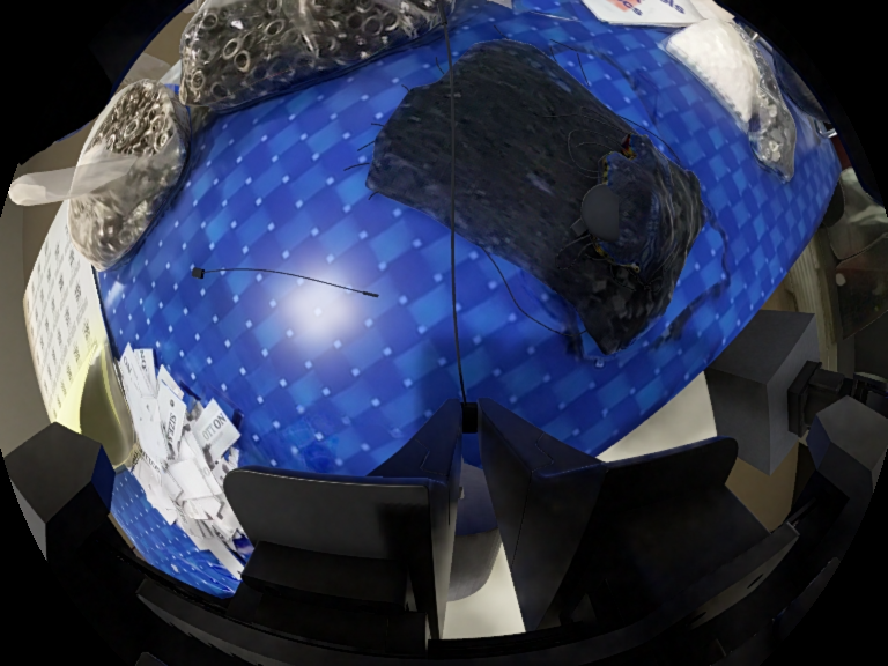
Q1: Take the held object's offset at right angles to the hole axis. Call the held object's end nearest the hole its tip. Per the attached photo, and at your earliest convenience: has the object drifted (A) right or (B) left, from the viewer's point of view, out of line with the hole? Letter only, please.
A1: A
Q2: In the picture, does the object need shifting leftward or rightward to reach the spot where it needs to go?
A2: It needs shifting leftward.
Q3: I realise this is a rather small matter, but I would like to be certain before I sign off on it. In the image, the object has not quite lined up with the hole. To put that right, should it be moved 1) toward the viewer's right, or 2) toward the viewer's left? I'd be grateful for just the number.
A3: 2
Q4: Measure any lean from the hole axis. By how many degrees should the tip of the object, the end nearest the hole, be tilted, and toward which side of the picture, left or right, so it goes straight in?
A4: 8° to the left
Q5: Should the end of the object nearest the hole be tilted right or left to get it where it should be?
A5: left
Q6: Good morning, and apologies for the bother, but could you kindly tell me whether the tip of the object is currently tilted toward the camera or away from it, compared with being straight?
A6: Away
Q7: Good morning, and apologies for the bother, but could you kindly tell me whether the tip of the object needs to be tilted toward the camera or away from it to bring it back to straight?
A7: Toward
